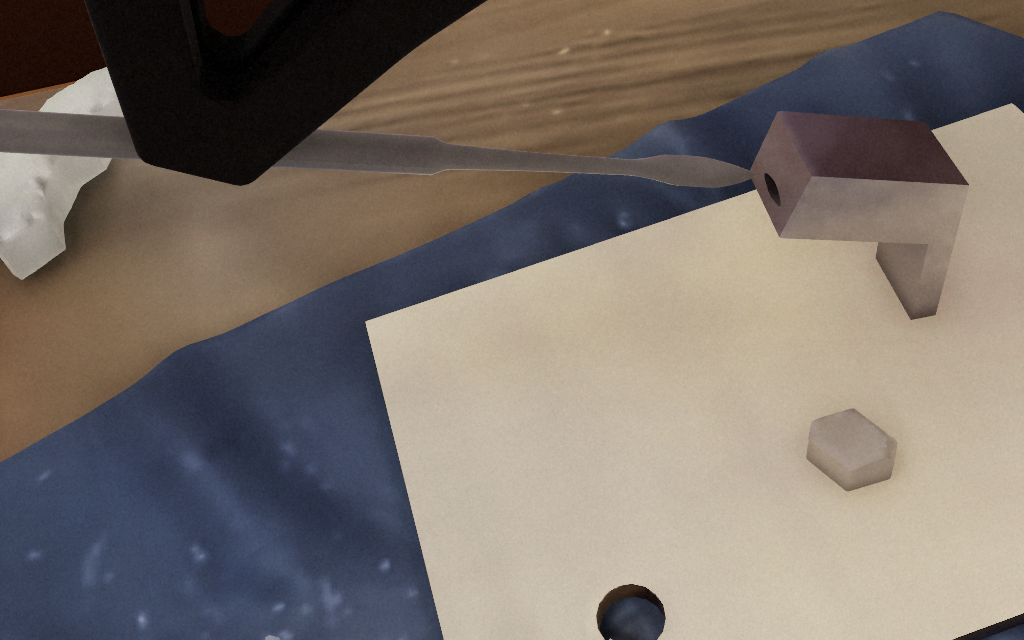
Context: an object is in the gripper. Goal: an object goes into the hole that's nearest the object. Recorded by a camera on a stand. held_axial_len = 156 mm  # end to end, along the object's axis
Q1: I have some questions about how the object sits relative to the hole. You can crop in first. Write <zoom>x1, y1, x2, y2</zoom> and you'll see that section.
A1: <zoom>620, 0, 950, 330</zoom>
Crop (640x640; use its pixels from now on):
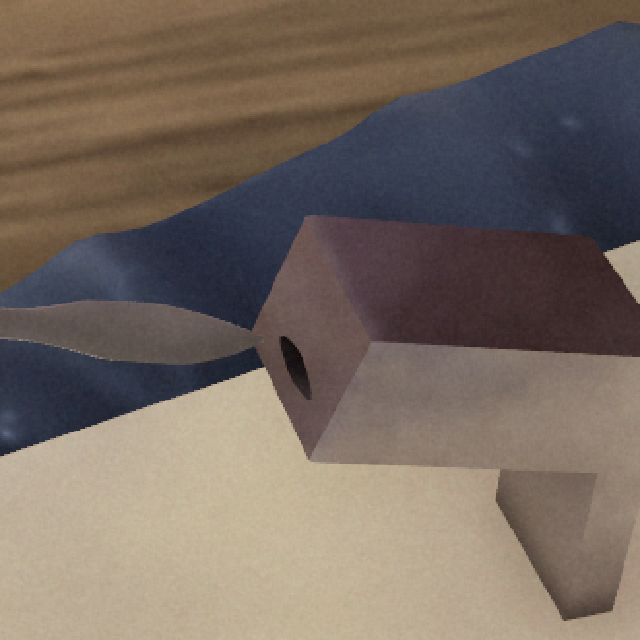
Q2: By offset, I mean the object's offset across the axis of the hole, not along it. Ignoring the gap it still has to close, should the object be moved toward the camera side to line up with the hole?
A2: No
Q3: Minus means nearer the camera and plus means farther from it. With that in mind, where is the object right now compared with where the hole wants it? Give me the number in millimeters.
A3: -9.1 mm
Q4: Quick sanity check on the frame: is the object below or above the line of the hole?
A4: Above
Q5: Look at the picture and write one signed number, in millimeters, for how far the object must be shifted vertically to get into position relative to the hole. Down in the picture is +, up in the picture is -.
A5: +2.1 mm
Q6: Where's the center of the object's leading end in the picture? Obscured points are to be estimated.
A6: [263, 338]
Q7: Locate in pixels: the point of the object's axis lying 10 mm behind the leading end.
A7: [147, 332]
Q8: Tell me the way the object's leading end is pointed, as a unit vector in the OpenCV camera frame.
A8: [0.97, 0.01, 0.24]
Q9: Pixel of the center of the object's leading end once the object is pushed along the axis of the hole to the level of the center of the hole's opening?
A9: [354, 343]
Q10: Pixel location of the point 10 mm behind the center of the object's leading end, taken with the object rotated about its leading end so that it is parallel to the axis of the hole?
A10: [147, 332]
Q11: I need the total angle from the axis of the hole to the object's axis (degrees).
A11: 1
